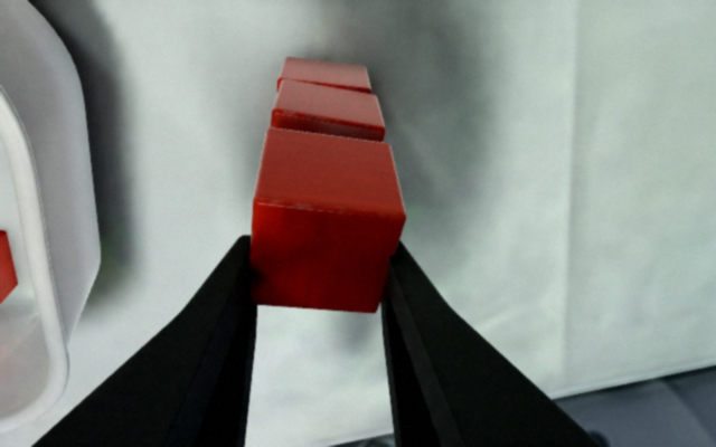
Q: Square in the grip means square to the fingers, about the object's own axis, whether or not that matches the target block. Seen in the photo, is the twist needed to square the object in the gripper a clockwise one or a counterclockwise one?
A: It's a counterclockwise twist.
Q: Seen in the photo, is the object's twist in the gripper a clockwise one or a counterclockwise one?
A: It's a clockwise twist.
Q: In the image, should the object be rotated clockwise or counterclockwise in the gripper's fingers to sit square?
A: counterclockwise
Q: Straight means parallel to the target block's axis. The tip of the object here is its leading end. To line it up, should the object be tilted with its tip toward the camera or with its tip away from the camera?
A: Tilt it 7° with its tip away from the camera.
